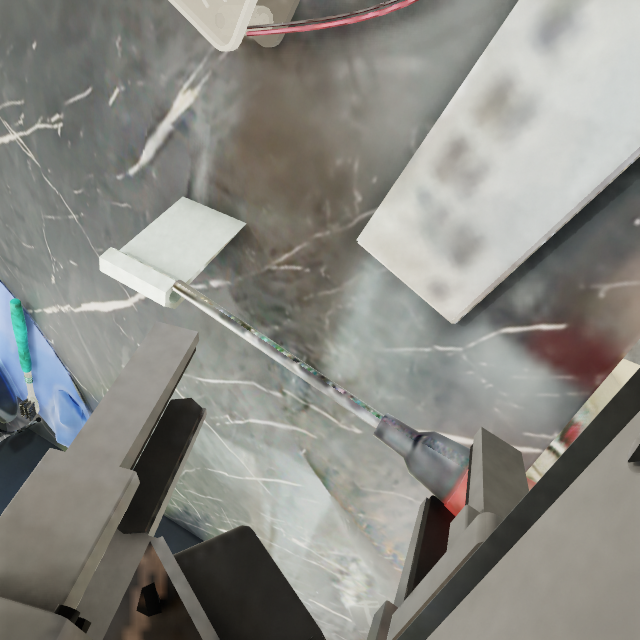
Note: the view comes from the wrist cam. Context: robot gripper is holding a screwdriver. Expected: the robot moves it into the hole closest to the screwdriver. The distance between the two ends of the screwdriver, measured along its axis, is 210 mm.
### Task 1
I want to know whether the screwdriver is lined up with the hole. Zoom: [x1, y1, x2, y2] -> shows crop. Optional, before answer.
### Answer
[130, 240, 230, 340]
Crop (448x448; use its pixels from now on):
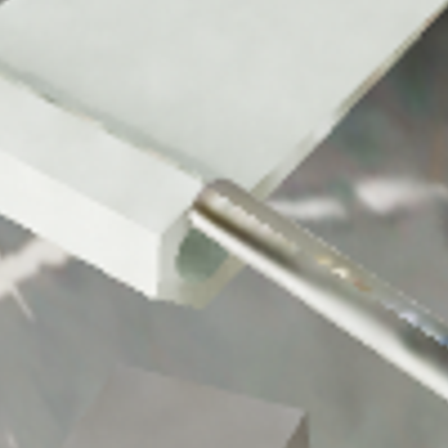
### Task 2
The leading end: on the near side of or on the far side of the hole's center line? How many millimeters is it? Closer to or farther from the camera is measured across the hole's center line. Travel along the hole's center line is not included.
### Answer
5.3 mm to the near side
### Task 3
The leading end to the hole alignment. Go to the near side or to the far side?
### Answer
Far side
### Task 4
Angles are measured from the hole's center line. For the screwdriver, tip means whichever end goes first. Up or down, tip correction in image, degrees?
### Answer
Down 6°
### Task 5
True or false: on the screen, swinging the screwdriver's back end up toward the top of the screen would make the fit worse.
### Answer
False
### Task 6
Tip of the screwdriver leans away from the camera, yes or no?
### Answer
No
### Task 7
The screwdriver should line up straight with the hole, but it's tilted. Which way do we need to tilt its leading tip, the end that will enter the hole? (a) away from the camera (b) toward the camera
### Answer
a
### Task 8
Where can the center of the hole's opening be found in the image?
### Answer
(204, 249)
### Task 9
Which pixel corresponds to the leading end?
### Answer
(209, 199)
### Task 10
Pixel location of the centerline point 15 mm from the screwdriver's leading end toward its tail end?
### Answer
(328, 283)
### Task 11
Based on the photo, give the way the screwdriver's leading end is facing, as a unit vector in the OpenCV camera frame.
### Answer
[-0.79, -0.51, 0.33]
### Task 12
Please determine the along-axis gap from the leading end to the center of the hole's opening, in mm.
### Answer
2.0
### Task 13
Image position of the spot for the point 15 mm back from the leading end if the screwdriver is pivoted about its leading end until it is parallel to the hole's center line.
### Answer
(332, 264)
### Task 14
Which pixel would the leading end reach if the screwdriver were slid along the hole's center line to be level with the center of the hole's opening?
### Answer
(193, 191)
